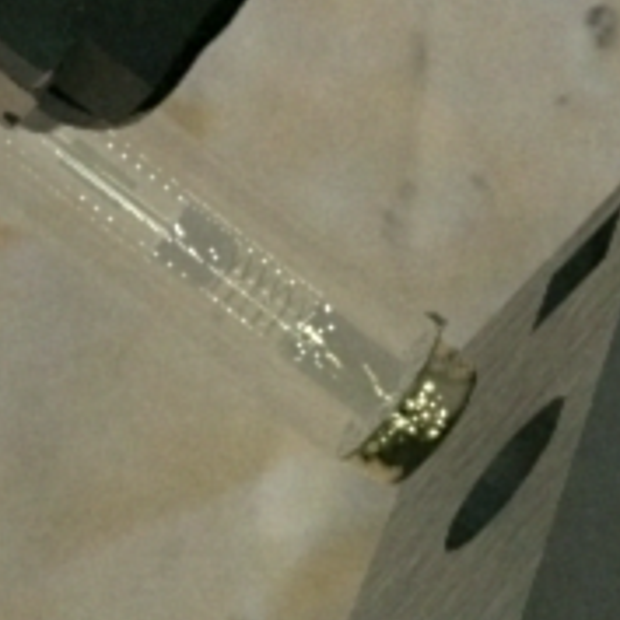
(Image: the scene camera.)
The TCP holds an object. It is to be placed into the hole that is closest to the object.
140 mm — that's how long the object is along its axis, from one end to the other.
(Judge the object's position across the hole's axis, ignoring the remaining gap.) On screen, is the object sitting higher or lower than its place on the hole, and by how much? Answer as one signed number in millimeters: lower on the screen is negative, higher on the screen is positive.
-1 mm
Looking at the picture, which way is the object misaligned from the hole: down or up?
Down
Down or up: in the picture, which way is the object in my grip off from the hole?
down
